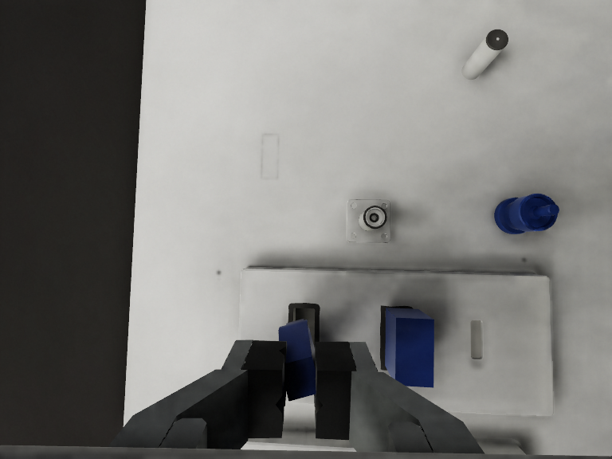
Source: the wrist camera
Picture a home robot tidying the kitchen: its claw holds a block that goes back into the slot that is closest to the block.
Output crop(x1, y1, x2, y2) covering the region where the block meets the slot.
crop(250, 270, 380, 400)
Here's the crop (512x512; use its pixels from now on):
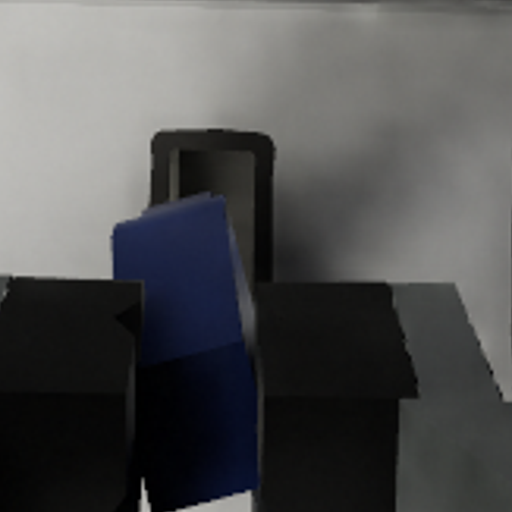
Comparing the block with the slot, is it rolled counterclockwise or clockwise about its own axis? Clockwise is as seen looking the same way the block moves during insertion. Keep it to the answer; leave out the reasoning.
counterclockwise
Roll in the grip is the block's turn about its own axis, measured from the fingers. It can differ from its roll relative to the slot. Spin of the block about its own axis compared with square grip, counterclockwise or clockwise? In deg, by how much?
counterclockwise, 16°
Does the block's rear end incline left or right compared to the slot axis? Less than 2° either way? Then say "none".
right
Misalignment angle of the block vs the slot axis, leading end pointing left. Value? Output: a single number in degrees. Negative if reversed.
3
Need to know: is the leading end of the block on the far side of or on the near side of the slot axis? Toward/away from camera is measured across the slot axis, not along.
far side
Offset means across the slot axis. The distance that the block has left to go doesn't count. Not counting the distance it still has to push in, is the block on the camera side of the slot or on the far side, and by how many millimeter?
On the far side, 2.1 mm.
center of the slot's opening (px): [209, 255]
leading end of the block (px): [202, 300]
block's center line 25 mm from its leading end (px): [198, 416]
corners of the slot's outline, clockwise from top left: [168, 148], [255, 150], [251, 365], [163, 361]
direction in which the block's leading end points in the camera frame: [0.00, 0.07, 1.00]
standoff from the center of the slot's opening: 6.7 mm
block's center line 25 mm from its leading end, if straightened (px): [176, 418]
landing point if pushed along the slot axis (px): [207, 277]
